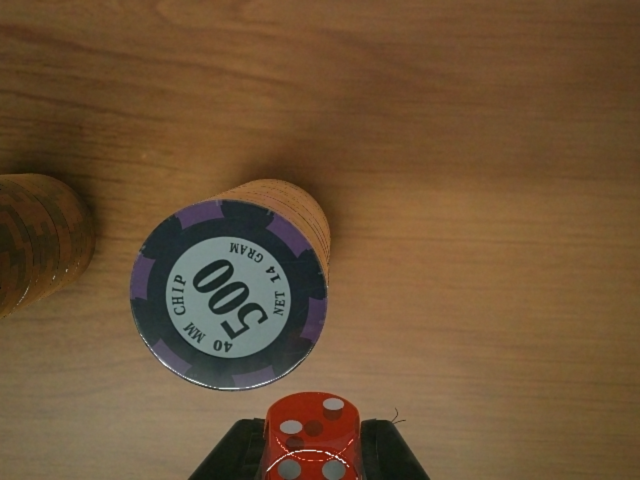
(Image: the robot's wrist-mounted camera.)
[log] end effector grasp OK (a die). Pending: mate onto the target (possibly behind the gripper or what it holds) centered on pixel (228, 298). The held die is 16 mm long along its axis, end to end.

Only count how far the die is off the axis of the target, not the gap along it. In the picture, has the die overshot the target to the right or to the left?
It has overshot to the right.

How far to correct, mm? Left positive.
22.7 mm

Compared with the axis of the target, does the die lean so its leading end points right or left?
left

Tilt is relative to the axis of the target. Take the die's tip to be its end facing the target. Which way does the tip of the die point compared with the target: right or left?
Left

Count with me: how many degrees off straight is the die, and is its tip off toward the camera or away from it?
5 degrees, toward the camera.

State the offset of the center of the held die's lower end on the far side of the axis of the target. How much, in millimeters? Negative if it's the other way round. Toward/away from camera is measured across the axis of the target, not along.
15.7

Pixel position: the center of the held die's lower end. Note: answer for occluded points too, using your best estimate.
[313, 428]

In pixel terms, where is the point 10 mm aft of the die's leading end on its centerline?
[312, 464]

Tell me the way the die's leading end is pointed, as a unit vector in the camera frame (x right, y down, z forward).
[0.01, -0.26, 0.97]

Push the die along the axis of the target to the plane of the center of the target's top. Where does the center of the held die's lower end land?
[315, 399]
